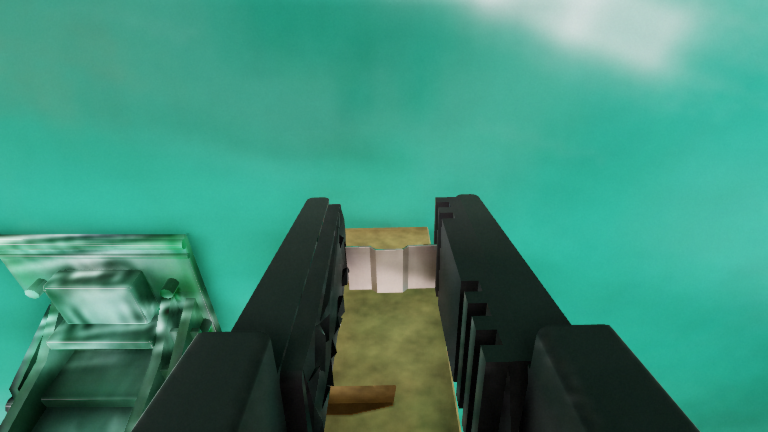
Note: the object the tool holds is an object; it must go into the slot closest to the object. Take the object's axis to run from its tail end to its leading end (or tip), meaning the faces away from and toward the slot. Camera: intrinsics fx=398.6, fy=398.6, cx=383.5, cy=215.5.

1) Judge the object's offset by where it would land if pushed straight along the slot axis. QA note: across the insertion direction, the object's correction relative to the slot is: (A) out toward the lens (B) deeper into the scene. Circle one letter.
A
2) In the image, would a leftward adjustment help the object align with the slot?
Yes
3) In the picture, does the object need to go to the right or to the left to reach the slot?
It needs to go to the left.
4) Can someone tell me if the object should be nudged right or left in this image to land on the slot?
It should be nudged left.
